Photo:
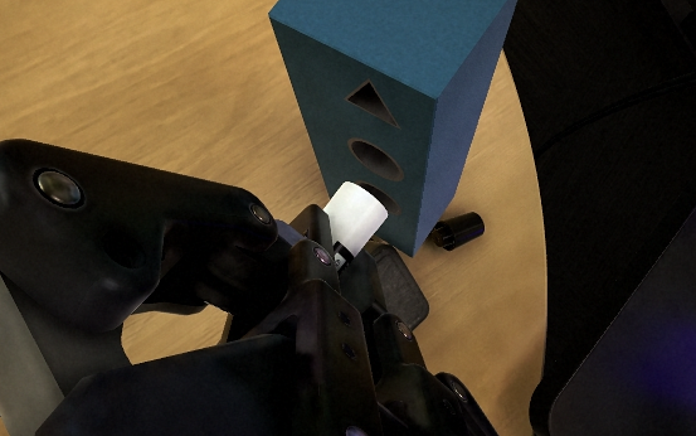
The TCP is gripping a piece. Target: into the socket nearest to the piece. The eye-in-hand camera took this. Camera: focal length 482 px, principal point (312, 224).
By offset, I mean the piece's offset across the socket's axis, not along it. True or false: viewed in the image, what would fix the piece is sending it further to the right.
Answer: False
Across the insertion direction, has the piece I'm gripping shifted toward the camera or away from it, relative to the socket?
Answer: It has shifted toward the camera.
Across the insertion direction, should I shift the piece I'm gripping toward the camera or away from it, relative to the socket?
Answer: I should shift it away from the camera.
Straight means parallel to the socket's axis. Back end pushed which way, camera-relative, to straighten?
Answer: Toward the camera.
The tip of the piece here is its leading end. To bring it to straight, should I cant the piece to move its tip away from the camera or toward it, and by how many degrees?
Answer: Tip away from the camera, 2°
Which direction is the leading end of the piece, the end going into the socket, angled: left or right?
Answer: right
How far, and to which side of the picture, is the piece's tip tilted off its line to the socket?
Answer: 3° to the right
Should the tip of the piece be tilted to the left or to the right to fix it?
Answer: The tip should be tilted to the left.
